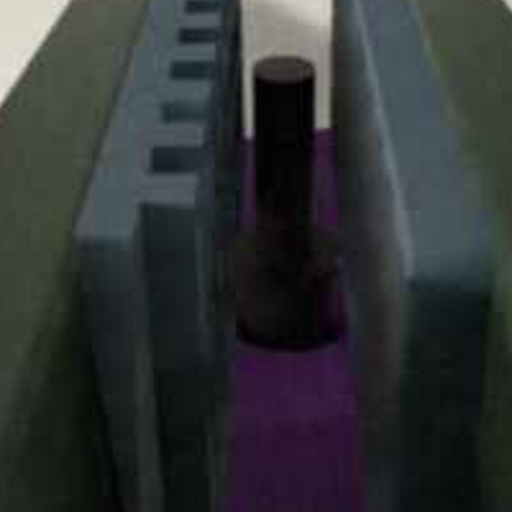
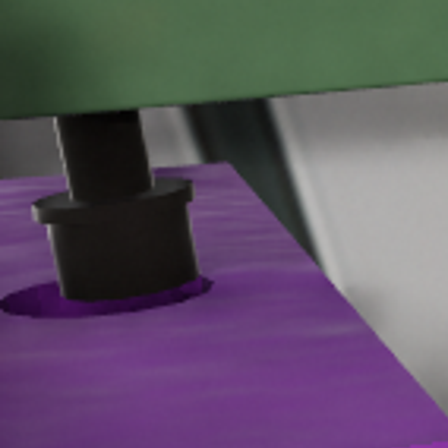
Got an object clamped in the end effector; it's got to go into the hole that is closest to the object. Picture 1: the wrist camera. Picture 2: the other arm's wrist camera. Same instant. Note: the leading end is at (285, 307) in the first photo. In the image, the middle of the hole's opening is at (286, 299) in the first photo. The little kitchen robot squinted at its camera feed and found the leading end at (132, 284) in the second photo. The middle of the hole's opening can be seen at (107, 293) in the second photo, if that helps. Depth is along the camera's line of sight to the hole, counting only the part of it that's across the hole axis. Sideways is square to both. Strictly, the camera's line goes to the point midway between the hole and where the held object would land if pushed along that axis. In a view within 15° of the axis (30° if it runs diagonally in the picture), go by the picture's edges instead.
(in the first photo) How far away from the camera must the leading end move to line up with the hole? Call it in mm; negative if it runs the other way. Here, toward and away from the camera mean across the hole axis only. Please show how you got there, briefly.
The first photo: leading end at (285, 307), hole at (286, 299)
The second photo: leading end at (132, 284), hole at (107, 293)
Let g be the gap along the axis, d the offset away from the first photo's camera, and s the offset to the right in the first photo
s ≈ -0.1 mm
In the first photo it looks -0.7 mm out along the axis: 0.74 g + 0.67 d = -0.7
In the second photo it looks 1.5 mm across the axis (right is positive): -0.98 d + 0.22 s = 1.5
Solving: g = 0.5 mm, d = -1.6 mm
Answer: 1.6
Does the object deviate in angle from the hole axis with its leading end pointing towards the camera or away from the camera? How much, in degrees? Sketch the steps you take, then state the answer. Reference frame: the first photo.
Leading end at (285, 307)
20 mm back along its center line: (284, 102)
If it were straight, that would be at (286, 111)
The difference has a component of 9.3 px away from the camera
At about 6.53 px/mm, that's 9.3 / 6.53 = 1.4 mm
Its back end leans asin(1.4 / 20) = 4° that way, so its leading end points towards the camera
Answer: towards, 4°
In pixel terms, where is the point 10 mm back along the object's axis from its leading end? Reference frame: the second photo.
(100, 130)
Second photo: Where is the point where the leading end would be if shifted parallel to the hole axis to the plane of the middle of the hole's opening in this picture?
(133, 292)
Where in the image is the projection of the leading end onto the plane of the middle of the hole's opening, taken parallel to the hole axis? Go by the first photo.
(285, 311)
